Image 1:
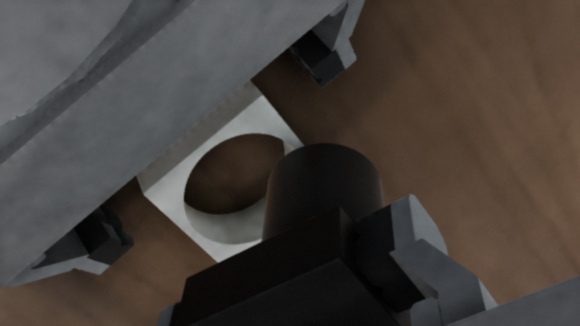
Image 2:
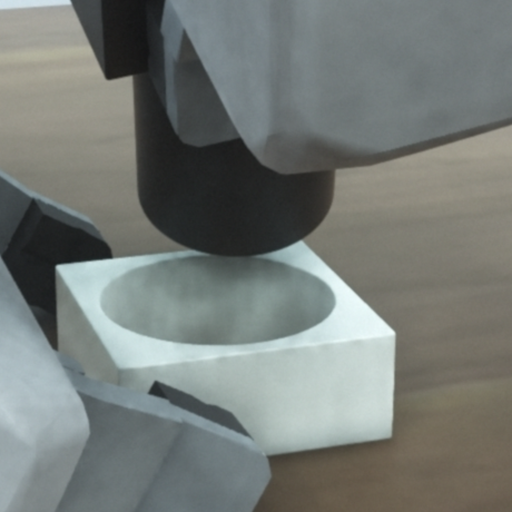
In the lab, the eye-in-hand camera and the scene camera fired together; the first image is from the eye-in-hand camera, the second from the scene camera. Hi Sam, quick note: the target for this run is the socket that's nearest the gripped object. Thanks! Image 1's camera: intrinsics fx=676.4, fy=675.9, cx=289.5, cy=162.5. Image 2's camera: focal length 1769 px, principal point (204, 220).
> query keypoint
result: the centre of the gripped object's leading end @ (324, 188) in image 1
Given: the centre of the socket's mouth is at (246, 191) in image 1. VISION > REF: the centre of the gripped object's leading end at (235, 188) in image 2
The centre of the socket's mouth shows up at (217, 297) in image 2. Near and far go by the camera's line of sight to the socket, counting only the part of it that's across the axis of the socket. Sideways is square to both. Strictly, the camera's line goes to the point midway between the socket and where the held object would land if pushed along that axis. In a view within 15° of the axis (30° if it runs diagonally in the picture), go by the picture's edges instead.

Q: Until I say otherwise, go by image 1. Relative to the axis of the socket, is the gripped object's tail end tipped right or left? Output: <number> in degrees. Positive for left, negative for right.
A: 24

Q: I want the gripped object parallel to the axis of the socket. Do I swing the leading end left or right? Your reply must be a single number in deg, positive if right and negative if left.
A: -24
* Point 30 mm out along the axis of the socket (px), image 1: (279, 242)
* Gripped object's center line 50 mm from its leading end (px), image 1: (324, 310)
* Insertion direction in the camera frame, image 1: [-0.36, -0.46, 0.81]
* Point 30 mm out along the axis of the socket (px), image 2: (217, 131)
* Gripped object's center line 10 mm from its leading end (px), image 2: (236, 147)
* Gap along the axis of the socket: 12.6 mm
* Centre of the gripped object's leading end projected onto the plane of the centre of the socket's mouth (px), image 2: (235, 252)
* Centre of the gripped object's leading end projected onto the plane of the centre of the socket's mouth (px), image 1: (309, 170)

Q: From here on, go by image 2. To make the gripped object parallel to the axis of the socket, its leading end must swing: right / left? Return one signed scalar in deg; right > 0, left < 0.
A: 0
